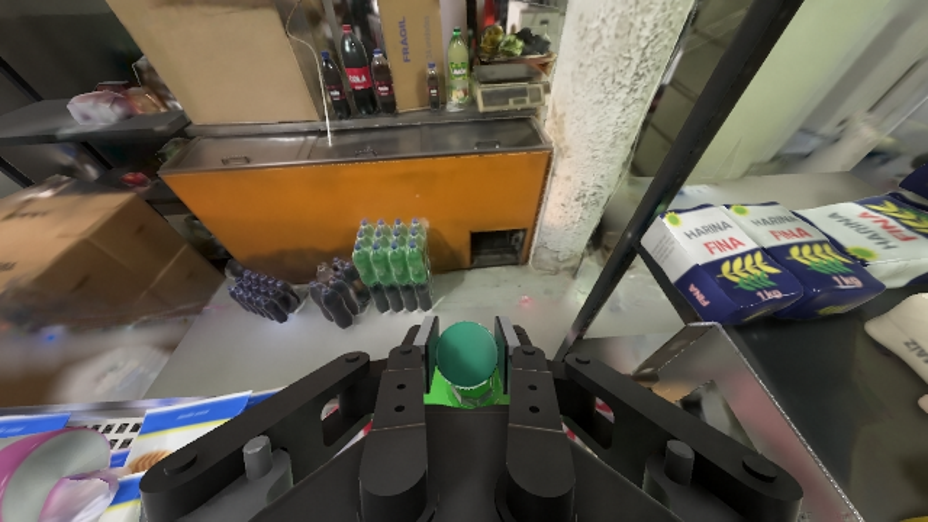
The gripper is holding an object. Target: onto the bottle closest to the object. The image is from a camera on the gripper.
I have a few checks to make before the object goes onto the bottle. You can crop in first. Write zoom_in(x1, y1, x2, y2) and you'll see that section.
zoom_in(390, 280, 540, 430)
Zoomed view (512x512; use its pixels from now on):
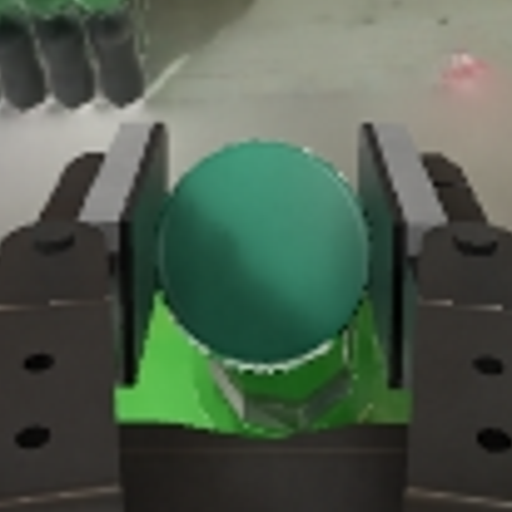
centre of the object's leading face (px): (262, 260)
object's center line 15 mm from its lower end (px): (262, 247)
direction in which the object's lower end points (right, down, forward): [0.01, 0.43, 0.91]
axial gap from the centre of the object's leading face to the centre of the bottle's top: 21.9 mm
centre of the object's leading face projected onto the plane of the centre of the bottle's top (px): (264, 315)
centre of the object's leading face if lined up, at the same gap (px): (284, 275)
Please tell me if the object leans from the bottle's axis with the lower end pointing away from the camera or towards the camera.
away
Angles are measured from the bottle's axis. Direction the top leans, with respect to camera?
Toward the camera.
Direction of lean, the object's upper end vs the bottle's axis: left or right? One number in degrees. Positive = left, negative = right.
-1
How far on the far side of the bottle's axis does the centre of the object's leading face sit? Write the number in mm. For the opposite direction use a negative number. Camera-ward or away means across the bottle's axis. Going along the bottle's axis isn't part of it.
+2.3
